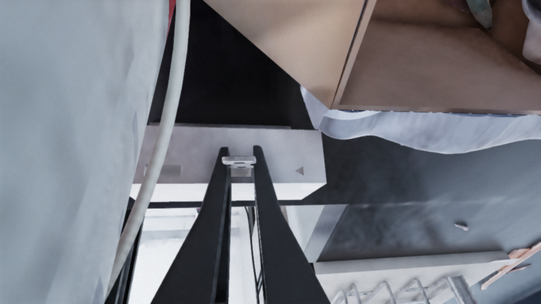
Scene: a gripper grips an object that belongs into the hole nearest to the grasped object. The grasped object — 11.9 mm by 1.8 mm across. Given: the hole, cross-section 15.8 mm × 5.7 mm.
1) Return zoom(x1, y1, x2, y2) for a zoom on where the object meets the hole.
zoom(210, 90, 310, 190)
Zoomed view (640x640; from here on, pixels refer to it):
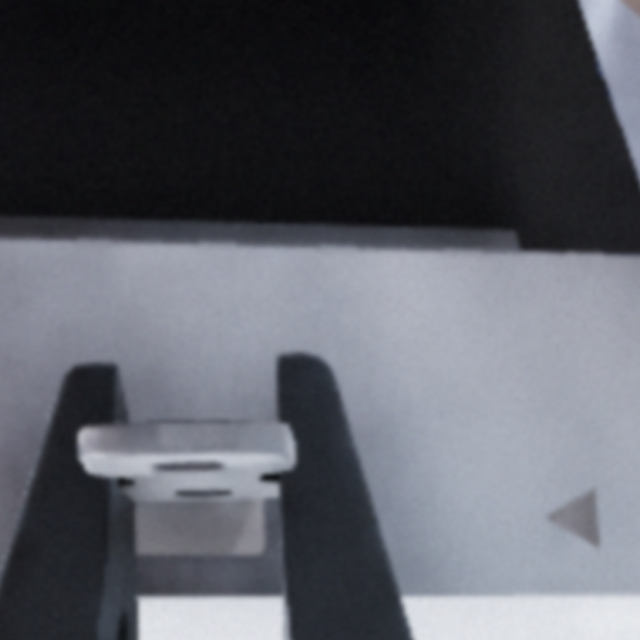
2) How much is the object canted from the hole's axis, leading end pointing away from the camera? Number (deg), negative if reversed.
14
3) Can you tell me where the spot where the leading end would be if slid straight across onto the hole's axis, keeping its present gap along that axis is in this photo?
(161, 499)
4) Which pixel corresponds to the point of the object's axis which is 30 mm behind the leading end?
(189, 452)
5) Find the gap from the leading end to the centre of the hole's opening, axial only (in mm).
4.7 mm
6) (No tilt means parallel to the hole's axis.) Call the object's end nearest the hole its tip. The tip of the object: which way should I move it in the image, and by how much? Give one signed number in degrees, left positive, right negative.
3°
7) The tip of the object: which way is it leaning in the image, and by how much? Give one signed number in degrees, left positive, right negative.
-3°
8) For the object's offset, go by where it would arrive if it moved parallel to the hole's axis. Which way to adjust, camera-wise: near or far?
Near.
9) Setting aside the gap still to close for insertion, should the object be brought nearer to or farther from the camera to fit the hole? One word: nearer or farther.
nearer
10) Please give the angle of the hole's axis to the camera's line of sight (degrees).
16 degrees
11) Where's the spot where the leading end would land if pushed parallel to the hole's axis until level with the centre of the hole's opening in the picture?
(201, 505)
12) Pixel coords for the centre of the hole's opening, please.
(157, 516)
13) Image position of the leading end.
(207, 488)
